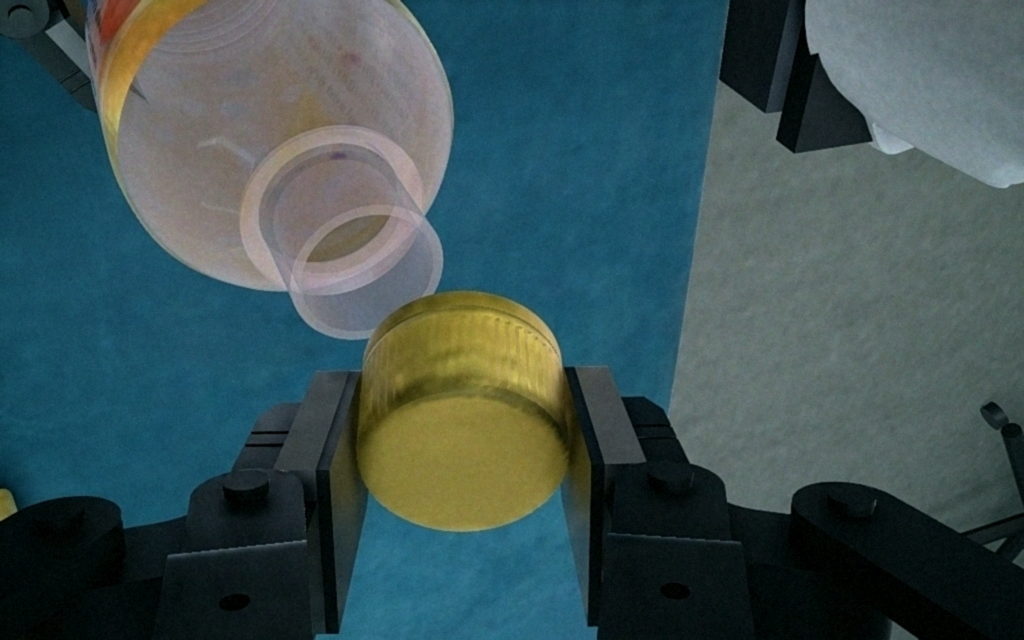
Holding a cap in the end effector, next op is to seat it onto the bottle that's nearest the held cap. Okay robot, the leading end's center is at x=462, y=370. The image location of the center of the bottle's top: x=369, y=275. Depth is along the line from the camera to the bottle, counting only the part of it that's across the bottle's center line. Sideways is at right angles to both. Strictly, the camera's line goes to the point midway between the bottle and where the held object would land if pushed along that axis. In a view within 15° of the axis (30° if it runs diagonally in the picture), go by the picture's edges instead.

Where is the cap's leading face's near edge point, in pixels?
x=425, y=296
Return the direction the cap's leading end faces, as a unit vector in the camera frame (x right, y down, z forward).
[-0.04, -0.62, 0.78]
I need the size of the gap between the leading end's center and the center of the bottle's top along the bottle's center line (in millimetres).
18 mm
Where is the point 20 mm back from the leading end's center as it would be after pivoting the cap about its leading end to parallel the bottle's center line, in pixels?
x=513, y=455
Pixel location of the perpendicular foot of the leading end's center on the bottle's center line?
x=404, y=340
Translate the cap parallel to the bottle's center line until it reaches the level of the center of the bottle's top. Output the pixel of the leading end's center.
x=424, y=305
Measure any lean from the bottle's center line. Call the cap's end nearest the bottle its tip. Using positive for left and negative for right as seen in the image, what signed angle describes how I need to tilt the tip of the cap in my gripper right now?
19°
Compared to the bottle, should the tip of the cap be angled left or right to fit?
Left.
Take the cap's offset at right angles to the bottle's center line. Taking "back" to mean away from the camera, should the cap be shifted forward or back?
forward
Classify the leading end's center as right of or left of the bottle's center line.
Right
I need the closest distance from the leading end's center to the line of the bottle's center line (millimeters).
12 mm
